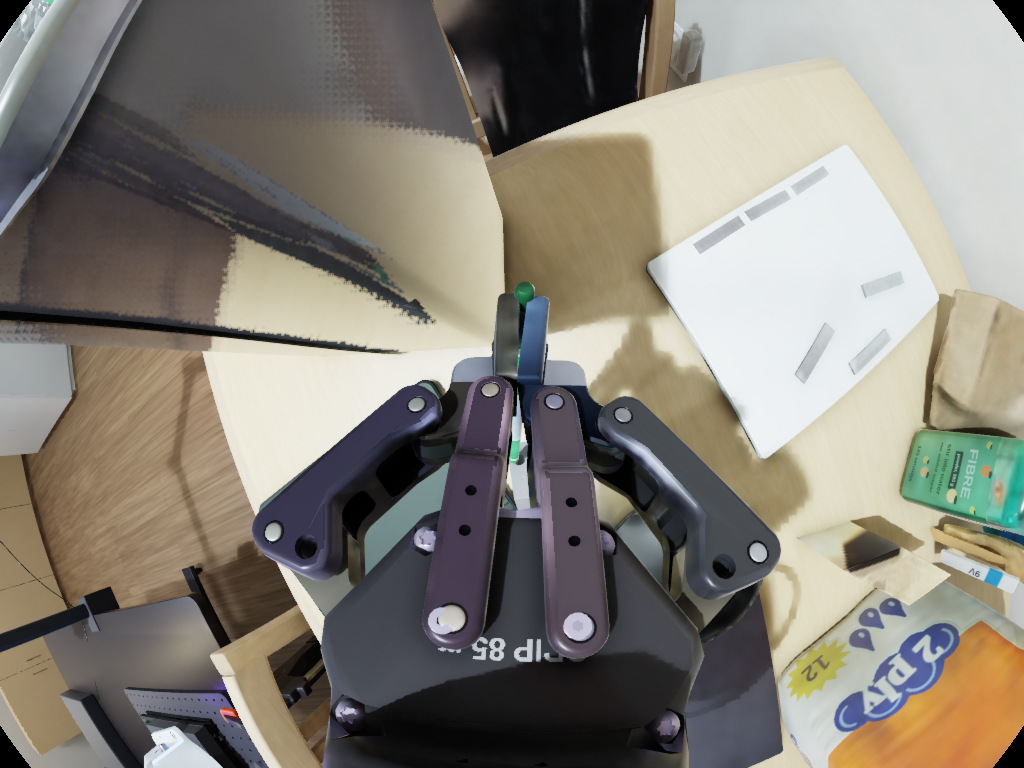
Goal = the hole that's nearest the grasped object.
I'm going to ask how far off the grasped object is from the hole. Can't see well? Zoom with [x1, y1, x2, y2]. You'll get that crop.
[470, 410, 570, 510]
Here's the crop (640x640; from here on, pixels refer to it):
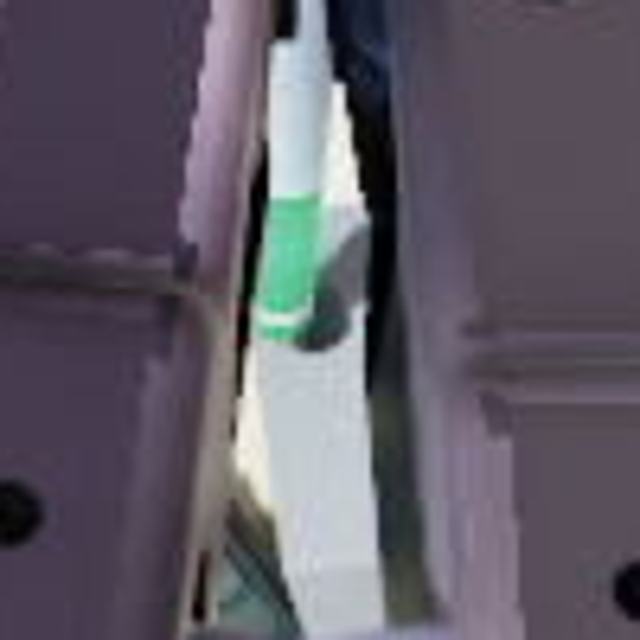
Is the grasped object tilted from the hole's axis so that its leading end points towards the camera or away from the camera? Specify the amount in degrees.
away, 7°
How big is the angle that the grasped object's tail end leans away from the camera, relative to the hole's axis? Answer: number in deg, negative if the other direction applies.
-7
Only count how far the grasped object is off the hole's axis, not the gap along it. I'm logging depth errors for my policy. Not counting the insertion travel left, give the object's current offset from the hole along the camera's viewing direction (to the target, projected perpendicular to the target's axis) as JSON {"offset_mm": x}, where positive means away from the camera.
{"offset_mm": -3.0}
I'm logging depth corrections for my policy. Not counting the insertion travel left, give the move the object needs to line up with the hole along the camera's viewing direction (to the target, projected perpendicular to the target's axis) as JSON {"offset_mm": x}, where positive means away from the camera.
{"offset_mm": 3.0}
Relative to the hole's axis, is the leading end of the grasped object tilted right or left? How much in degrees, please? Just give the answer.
left, 6°
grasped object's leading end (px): (275, 343)
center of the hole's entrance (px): (315, 319)
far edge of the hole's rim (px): (306, 286)
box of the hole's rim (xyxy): [278, 285, 352, 353]
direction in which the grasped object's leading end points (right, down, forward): [-0.02, 0.47, 0.88]
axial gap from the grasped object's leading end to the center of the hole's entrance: 3.0 mm
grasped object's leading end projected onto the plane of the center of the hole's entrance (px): (278, 353)
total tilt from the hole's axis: 9°
